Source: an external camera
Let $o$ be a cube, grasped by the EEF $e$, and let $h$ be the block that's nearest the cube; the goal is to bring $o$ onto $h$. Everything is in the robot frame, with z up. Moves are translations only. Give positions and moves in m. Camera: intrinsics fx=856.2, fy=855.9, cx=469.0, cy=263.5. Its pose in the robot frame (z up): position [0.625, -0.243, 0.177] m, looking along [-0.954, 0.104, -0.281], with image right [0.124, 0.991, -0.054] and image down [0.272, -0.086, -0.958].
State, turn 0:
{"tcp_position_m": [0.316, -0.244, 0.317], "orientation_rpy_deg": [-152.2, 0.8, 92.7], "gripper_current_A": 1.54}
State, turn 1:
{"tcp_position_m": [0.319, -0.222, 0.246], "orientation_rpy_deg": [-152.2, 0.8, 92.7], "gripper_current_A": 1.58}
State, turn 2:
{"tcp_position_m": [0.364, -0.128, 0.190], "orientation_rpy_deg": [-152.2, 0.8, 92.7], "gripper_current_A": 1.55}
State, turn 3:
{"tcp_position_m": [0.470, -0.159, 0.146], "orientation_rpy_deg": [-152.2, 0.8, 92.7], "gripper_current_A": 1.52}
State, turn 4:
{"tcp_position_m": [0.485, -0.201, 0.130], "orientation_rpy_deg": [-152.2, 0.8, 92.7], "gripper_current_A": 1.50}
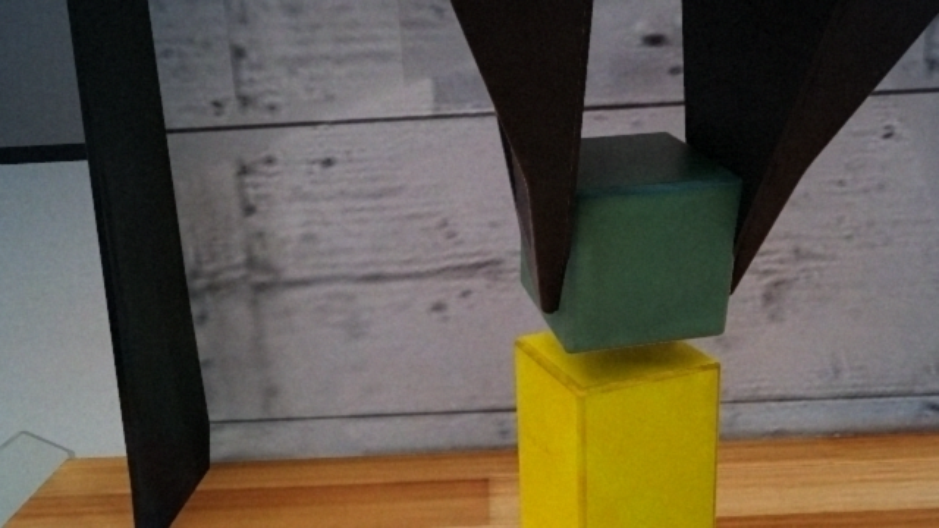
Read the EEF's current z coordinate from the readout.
0.130 m
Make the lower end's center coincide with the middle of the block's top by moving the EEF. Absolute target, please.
[0.485, -0.202, 0.122]
